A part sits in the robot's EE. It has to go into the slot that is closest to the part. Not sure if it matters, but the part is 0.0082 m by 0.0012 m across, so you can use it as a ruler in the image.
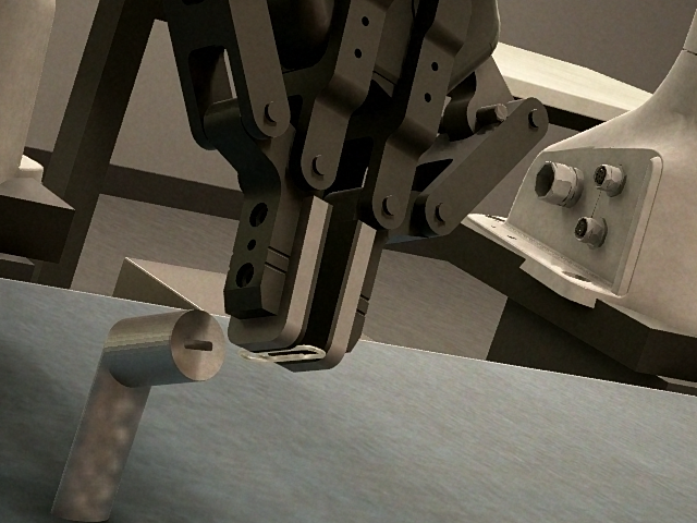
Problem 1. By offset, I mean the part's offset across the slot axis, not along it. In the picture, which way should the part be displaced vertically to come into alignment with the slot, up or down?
Up
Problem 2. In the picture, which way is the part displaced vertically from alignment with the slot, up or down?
Down
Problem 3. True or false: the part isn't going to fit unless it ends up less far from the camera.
True
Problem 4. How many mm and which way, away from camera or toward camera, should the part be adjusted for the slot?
4.3 mm toward the camera.
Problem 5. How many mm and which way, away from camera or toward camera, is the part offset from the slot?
4.3 mm away from the camera.
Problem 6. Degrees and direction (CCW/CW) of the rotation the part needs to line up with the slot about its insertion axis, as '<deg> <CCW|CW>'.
15 CCW
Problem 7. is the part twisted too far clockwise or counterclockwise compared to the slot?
clockwise
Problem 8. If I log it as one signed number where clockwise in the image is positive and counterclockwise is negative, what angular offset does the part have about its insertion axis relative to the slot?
15°
